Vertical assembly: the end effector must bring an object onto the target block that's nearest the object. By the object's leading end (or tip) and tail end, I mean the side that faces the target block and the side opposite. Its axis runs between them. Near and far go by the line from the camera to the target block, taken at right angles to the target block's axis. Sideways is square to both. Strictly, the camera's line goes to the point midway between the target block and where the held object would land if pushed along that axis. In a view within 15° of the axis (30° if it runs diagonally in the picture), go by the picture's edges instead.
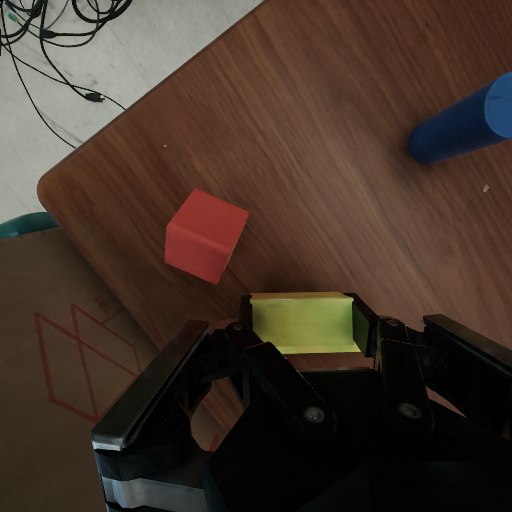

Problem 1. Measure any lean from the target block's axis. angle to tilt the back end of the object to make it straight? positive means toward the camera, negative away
-7°
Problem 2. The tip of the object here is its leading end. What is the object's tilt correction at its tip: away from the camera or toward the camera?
The tip needs 7° toward the camera.
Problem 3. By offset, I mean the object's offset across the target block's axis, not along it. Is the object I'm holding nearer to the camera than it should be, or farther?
It's nearer than it should be.
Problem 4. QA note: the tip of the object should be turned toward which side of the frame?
Right
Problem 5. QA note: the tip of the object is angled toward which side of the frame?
Left
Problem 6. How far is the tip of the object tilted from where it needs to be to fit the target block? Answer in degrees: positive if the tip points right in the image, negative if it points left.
-3°
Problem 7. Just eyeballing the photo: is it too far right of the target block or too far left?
It's too far left.
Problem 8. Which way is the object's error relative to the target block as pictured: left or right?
Left
